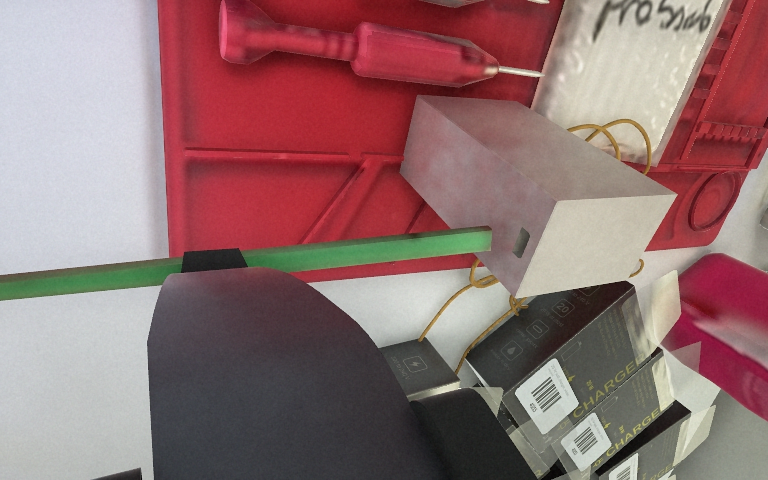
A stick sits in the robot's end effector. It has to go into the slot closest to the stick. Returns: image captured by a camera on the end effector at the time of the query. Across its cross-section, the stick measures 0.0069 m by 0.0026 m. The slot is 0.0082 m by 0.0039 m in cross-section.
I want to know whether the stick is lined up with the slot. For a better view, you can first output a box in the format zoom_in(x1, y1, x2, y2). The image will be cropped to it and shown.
zoom_in(420, 170, 560, 310)
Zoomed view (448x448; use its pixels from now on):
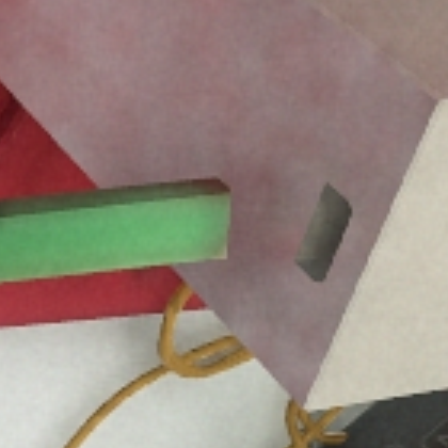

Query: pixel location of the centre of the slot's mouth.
(323,235)

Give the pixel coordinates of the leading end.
(230,222)

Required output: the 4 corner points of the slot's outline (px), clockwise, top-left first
(326,181), (355,207), (321,288), (293,261)

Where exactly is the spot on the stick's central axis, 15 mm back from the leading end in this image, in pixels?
(82,237)

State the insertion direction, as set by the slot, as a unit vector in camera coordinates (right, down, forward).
[0.90, -0.08, 0.43]

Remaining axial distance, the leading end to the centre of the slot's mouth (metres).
0.005 m

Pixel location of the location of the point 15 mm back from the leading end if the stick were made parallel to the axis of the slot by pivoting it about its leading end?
(82,236)

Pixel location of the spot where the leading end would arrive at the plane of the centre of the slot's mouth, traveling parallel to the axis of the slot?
(278,217)

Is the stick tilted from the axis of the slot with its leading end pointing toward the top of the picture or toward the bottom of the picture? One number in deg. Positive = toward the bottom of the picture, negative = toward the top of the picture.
0

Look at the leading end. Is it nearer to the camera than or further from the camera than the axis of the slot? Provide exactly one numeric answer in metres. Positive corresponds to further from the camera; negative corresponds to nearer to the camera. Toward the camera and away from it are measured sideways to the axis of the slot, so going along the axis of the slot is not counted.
0.005

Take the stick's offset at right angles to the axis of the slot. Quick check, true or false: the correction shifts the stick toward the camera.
True

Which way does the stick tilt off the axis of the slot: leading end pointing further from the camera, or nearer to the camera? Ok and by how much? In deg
0°

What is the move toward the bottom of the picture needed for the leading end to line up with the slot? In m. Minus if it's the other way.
0.002

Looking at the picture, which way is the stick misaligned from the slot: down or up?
Up

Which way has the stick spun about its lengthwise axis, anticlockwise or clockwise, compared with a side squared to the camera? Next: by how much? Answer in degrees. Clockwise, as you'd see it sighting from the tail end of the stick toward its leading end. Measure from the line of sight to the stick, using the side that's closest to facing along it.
33° clockwise
